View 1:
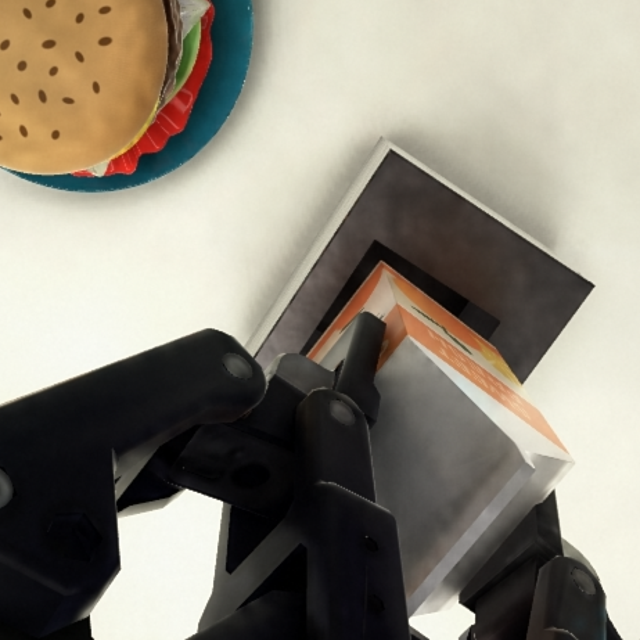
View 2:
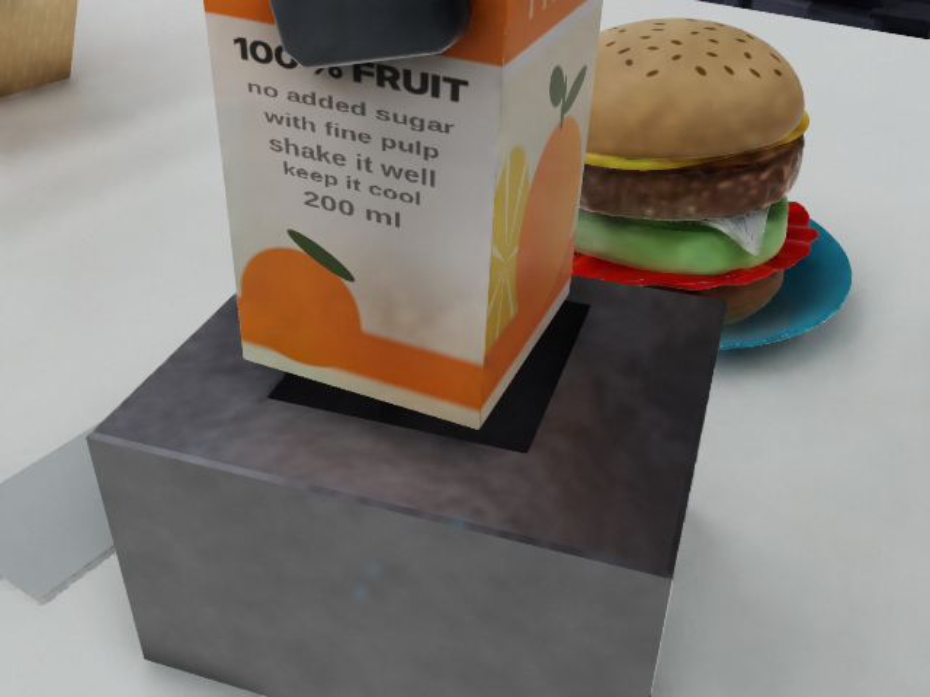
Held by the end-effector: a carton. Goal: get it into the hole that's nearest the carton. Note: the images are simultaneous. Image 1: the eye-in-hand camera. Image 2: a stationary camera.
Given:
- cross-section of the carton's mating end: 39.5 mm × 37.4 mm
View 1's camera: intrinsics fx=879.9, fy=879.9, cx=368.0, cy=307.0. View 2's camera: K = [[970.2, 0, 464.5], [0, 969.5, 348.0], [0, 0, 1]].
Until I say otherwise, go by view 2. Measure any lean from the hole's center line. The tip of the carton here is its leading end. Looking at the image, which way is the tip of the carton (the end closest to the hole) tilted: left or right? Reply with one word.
left
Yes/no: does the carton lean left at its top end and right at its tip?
no
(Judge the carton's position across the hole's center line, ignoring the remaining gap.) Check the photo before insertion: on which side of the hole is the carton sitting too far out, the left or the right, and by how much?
The left, 3.8 mm
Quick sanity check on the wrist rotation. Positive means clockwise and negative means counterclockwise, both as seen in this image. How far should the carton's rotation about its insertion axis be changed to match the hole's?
-5°
